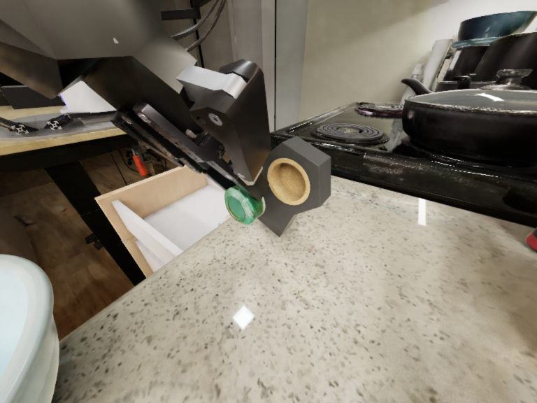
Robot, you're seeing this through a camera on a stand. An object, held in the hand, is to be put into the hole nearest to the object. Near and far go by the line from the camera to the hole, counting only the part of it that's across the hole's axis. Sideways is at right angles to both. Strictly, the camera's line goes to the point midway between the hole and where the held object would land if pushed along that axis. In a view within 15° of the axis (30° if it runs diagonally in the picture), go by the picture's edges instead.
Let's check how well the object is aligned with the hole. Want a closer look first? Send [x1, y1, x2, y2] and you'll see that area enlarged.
[220, 130, 320, 230]
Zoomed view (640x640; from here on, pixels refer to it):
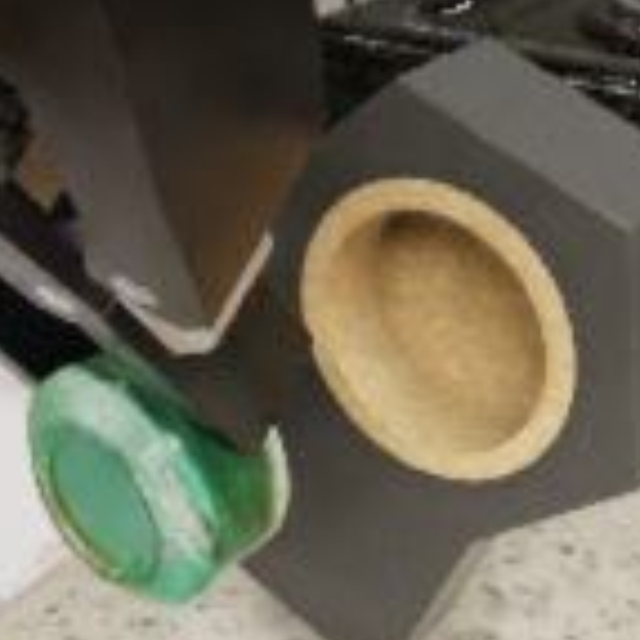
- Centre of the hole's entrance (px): (428, 337)
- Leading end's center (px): (199, 439)
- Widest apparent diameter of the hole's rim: 264 px
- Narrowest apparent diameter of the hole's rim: 199 px
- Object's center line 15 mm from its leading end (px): (132, 482)
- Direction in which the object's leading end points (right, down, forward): [0.63, -0.45, 0.64]
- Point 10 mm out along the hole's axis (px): (392, 363)
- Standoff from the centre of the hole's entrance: 26.6 mm
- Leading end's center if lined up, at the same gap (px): (326, 410)
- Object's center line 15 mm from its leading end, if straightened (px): (133, 483)
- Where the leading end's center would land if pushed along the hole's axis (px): (300, 372)

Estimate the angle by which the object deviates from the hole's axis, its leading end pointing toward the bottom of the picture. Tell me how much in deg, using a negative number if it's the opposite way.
1

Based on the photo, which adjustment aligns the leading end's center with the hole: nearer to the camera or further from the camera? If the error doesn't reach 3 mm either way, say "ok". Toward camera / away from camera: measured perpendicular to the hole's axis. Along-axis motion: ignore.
Nearer

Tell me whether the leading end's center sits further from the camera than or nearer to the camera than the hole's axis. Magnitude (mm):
29.3 mm further
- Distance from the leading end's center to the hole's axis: 30.2 mm
